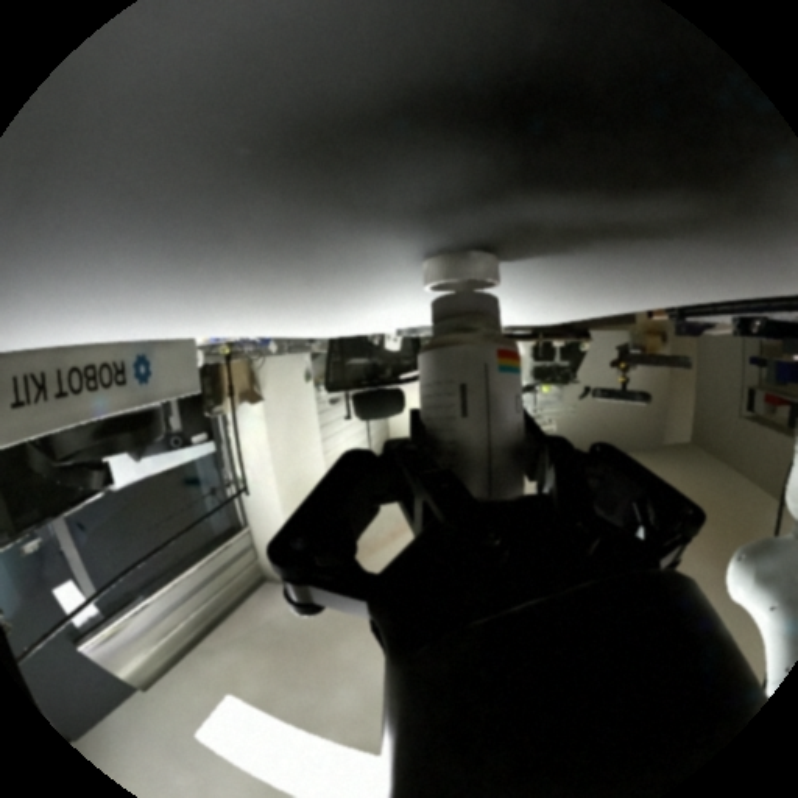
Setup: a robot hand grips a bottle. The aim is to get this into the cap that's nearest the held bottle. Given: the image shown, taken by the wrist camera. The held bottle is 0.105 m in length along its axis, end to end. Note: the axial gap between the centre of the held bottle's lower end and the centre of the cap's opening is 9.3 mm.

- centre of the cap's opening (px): (462, 286)
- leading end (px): (464, 303)
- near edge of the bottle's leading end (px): (464, 291)
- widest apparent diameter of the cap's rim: 67 px
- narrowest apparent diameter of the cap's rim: 11 px
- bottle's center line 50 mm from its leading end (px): (471, 402)
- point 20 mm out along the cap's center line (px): (465, 324)
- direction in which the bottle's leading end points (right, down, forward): [-0.03, -1.00, 0.06]
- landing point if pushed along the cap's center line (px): (463, 285)
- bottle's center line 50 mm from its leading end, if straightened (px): (470, 400)
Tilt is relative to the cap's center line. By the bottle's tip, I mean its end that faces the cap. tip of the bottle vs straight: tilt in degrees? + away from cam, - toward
+13°
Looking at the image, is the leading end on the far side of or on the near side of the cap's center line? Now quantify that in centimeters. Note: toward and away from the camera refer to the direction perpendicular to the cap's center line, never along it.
Can't tell exactly from this view: probably between 2.00 cm to the near side and 0.00 cm. A closer look or another angle would help.
